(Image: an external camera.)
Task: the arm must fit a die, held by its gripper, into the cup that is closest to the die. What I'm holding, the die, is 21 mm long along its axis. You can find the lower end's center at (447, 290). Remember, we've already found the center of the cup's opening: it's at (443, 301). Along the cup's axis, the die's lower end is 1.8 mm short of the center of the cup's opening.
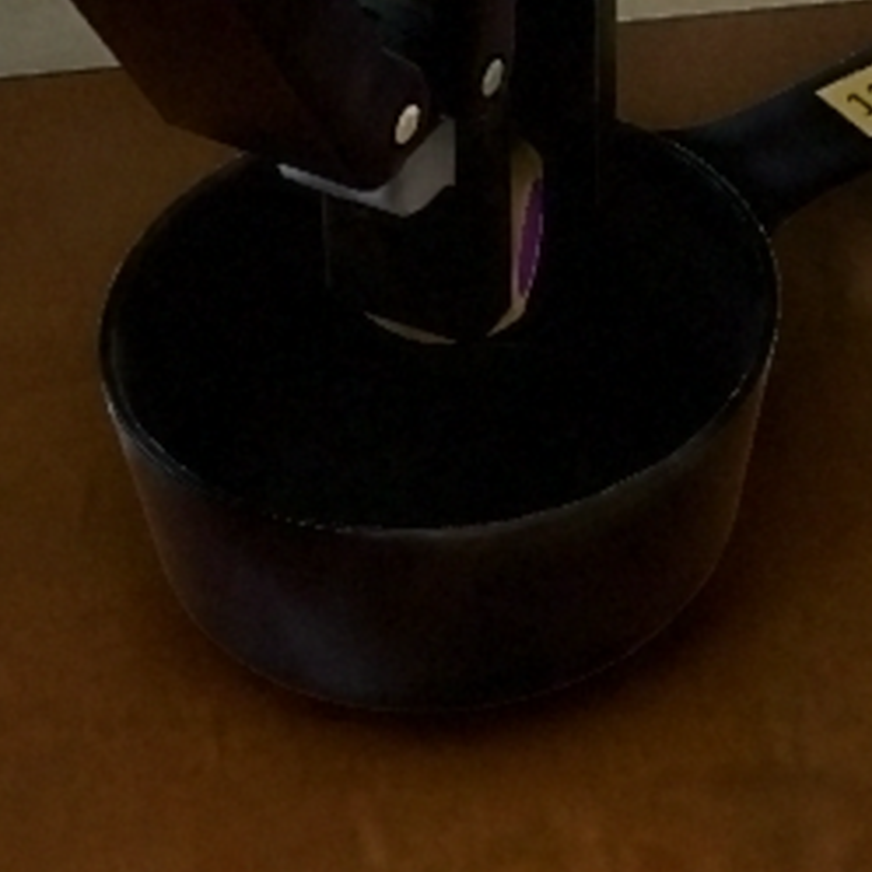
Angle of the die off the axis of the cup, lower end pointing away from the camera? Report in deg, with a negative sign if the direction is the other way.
1
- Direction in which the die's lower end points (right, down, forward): [-0.12, 0.79, 0.60]
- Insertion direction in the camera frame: [-0.10, 0.80, 0.59]
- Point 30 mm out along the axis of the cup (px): (437, 117)
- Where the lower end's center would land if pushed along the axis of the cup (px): (447, 300)
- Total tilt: 1°
